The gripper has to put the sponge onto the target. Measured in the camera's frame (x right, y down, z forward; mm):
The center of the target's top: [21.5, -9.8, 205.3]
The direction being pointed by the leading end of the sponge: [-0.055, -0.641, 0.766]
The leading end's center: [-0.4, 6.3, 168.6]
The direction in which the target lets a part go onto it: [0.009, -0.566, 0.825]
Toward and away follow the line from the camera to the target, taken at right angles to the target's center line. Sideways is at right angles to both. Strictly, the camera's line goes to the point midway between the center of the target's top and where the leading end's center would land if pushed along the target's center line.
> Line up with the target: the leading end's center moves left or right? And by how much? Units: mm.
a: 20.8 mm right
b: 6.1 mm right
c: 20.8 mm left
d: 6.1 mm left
a
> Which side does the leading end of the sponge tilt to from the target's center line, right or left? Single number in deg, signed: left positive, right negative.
3
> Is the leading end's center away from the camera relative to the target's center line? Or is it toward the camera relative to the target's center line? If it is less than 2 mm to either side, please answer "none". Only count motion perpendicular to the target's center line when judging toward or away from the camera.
toward
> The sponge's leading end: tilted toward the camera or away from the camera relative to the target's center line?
toward
